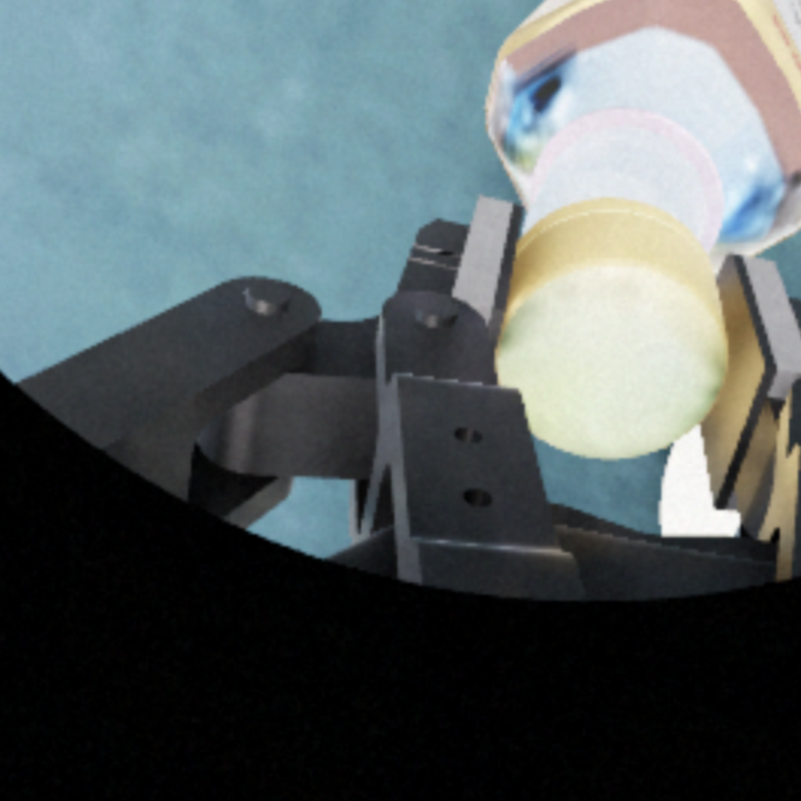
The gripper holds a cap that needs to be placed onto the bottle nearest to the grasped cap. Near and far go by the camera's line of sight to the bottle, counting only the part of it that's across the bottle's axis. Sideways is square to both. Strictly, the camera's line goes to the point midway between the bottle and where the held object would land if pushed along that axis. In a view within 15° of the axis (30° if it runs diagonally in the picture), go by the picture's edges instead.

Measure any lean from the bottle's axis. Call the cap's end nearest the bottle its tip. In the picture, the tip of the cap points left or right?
left
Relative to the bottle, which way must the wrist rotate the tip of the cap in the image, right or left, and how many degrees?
Right, 12 degrees
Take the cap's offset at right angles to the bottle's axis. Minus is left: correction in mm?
-4 mm
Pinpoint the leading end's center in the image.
(608, 295)
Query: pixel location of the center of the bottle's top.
(604, 249)
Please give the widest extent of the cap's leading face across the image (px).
214 px
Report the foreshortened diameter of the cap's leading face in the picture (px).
189 px
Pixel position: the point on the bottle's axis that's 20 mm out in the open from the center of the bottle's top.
(576, 306)
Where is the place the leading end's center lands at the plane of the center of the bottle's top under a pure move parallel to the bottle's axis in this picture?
(623, 260)
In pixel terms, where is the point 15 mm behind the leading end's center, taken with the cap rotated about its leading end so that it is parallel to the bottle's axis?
(587, 342)
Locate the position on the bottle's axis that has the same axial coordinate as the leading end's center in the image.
(587, 283)
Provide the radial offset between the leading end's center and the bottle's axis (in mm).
4 mm
